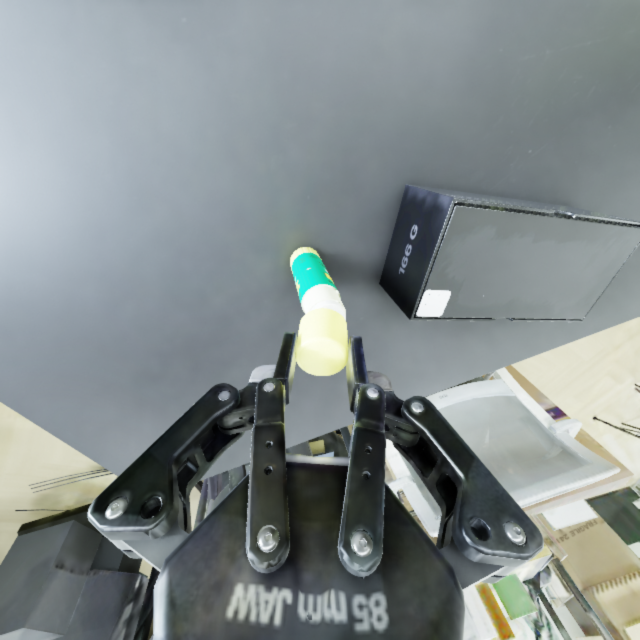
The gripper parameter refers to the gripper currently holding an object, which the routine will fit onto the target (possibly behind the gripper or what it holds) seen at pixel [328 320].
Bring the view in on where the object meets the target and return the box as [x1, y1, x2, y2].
[270, 250, 370, 350]
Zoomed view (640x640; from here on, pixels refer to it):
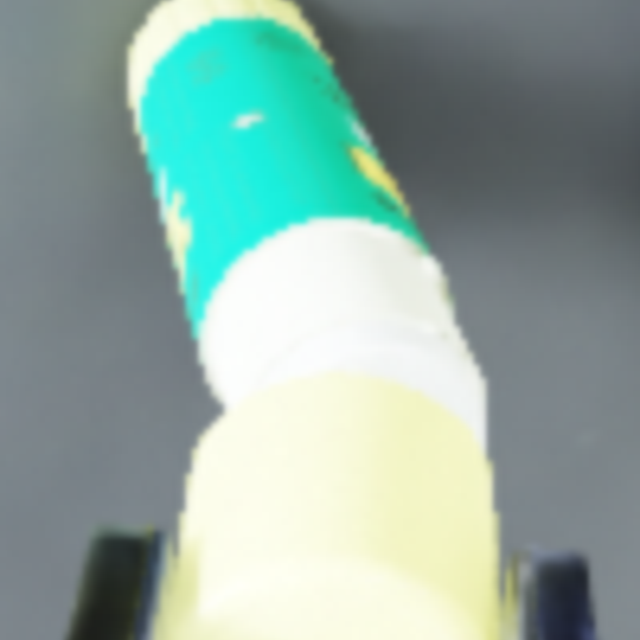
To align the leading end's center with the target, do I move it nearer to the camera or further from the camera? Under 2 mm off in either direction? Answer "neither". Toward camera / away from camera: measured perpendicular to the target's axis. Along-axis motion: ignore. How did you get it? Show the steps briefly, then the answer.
Leading end at (341, 495), target at (374, 450)
Gap along the axis ≈ 5.2 mm
Pushed straight on, it lands at (331, 468)
Its miss has a component of 1.0 px further from the camera
Scale that way ≈ 7.85 px/mm
Offset = 1.0 / 7.85 = 0.1 mm
Answer: neither
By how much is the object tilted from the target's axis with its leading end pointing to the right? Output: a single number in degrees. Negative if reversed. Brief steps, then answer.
Leading end at (341, 495)
20 mm back along its center line: (333, 628)
If it were straight, that would be at (383, 615)
The difference has a component of 51.7 px to the left
At about 10.77 px/mm, that's 51.7 / 10.77 = 4.8 mm
Its back end leans asin(4.8 / 20) = 14° that way, so its leading end points to the right
Answer: +14
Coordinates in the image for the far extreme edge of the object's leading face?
(383, 604)
